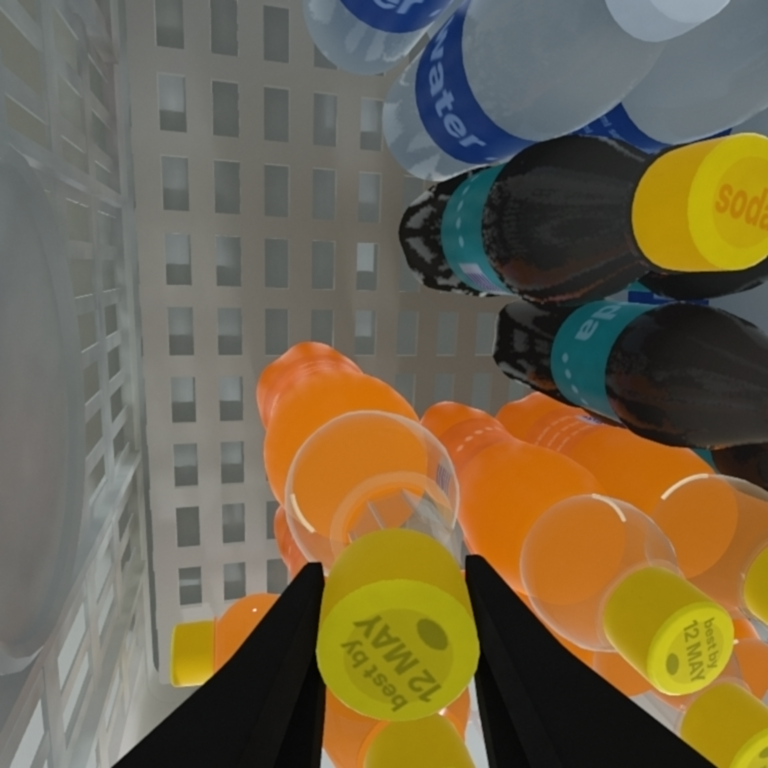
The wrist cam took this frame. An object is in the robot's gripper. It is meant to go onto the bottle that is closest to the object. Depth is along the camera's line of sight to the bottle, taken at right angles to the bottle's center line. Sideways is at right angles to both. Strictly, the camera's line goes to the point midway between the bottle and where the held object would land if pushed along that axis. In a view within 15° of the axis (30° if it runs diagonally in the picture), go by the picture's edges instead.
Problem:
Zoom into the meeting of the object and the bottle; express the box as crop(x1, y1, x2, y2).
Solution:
crop(260, 400, 550, 690)
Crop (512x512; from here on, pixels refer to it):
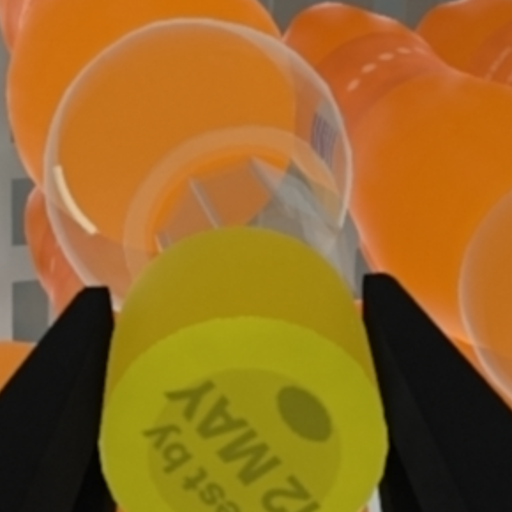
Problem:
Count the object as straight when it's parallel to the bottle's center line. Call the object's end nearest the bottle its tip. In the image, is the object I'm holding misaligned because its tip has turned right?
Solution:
Yes
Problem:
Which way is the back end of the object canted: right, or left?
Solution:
It's canted left.
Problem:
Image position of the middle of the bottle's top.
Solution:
(271, 291)
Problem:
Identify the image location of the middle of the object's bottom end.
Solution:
(238, 338)
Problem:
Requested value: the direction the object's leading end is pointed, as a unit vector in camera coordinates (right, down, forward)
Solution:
[-0.01, -0.22, 0.98]
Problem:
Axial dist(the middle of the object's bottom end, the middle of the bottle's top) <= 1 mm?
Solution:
No
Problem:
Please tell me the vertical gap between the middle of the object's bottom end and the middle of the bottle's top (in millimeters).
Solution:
8.4 mm
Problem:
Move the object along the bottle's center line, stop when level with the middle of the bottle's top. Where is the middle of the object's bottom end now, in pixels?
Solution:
(219, 299)
